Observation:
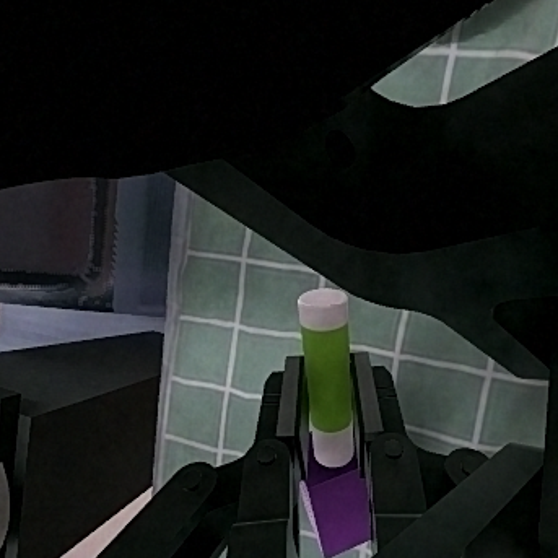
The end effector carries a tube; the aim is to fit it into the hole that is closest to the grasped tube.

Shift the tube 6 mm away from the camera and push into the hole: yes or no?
No. Tilt the tube's rear end 5 degrees left, pivoting on its leading end. Then make that move, and guide it straight in.
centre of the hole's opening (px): (333, 447)
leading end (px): (334, 453)
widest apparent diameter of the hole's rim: 42 px
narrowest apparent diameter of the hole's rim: 31 px
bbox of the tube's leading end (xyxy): [314, 439, 353, 468]
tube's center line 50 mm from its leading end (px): (326, 348)
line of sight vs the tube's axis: 45 degrees
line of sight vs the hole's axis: 46 degrees
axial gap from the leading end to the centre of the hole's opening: 3 mm
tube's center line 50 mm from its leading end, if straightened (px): (314, 349)
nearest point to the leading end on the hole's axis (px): (332, 442)
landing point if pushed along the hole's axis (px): (335, 458)
